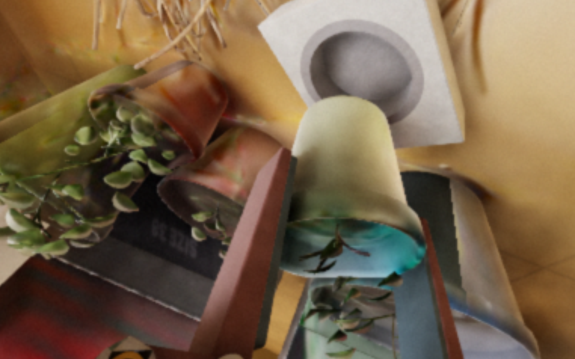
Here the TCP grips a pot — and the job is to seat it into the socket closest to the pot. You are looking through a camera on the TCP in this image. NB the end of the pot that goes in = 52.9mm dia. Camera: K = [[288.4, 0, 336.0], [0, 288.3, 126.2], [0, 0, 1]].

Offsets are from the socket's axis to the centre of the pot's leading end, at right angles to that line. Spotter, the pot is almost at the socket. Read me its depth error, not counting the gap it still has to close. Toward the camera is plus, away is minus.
-25 mm
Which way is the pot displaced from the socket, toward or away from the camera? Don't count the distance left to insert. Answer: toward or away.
away
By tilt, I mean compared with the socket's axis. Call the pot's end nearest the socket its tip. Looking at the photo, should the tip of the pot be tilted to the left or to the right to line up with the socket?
To the right.
